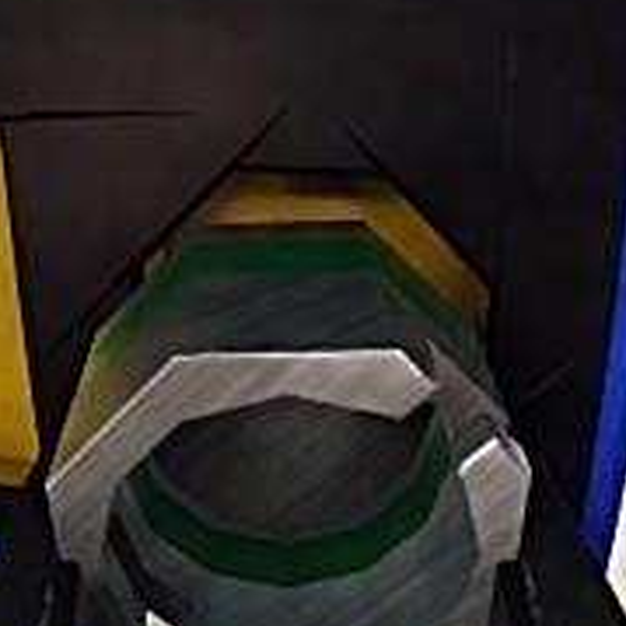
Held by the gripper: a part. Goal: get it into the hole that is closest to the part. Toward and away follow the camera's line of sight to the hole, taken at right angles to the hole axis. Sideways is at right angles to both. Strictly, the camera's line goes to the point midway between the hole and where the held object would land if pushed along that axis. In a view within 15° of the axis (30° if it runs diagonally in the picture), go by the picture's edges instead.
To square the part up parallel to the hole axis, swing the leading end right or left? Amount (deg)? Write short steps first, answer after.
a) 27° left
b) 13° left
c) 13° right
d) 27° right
Leading end at (284, 393)
30 mm back along its center line: (290, 562)
If it were straight, that would be at (213, 545)
The difference has a component of 76.3 px right
At about 11.33 px/mm, that's 76.3 / 11.33 = 6.7 mm
Its tail end leans asin(6.7 / 30) = 13° that way, so its leading end points left
Answer: c
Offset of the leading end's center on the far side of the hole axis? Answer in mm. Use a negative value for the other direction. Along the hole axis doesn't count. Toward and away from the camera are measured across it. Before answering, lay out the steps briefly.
Leading end at (284, 393), hole at (306, 347)
Gap along the axis ≈ 11.8 mm
Pushed straight in, it lands at (304, 350)
Its miss has a component of 3.7 px to the far side
Scale that way ≈ 7.17 px/mm
Offset = 3.7 / 7.17 = 0.5 mm
Answer: +0.5
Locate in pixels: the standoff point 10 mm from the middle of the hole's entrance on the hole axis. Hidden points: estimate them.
(289, 382)
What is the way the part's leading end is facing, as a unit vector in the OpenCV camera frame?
[0.03, -0.50, 0.87]
